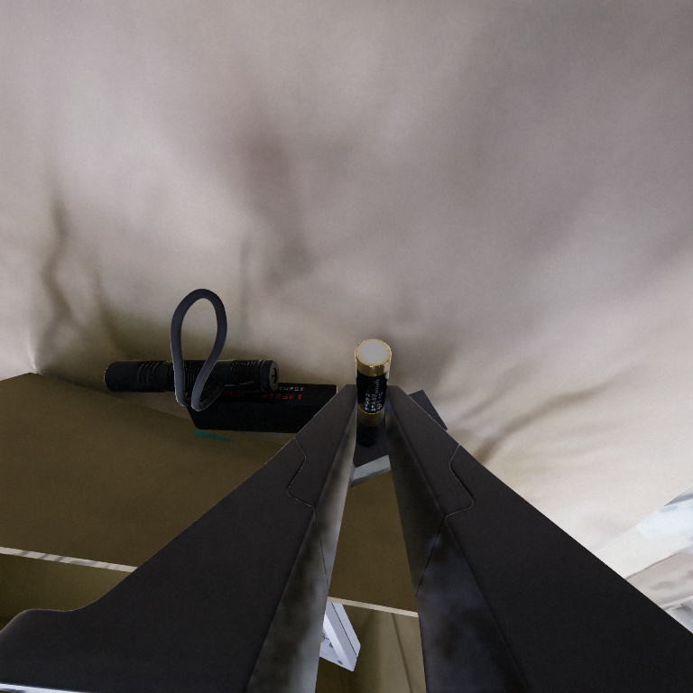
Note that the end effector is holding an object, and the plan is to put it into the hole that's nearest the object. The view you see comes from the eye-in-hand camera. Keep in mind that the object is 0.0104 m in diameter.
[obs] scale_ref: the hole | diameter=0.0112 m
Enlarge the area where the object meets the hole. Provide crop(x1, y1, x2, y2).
crop(310, 370, 430, 490)
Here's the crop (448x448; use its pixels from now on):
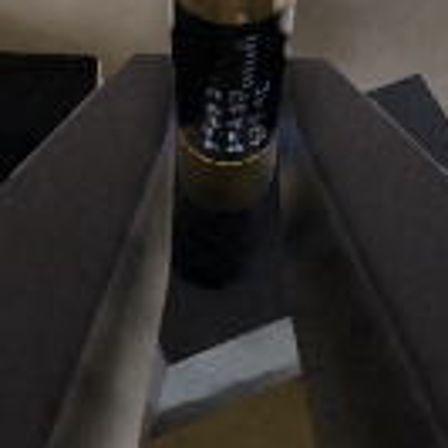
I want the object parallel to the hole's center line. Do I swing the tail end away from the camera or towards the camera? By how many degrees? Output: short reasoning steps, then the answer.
If it were straight, the object would be seen about 25° from end-on
It's seen about 23° from end-on
Its tail end leans 25 - 23 = 2° towards the camera, so its leading end points away from the camera
Answer: 2 degrees away
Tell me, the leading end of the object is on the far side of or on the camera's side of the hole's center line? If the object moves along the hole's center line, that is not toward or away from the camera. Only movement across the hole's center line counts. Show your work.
Leading end at (224,172), hole at (210,238)
Gap along the axis ≈ 8.5 mm
Pushed straight in, it lands at (216,201)
Its miss has a component of 36.6 px away from the camera
Scale that way ≈ 8.27 px/mm
Offset = 36.6 / 8.27 = 4.4 mm
Answer: far side
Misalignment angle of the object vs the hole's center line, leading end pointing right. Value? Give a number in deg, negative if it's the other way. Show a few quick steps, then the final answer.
Leading end at (224,172)
30 mm back along its center line: (230,32)
If it were straight, that would be at (266,31)
The difference has a component of 34.4 px left
At about 11.58 px/mm, that's 34.4 / 11.58 = 3.0 mm
Its tail end leans asin(3.0 / 30) = 6° that way, so its leading end points right
Answer: 6
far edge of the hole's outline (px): (224,193)
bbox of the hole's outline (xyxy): [161, 191, 260, 289]
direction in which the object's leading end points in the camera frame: [0.06, 0.61, 0.79]
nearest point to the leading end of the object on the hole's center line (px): (219,210)
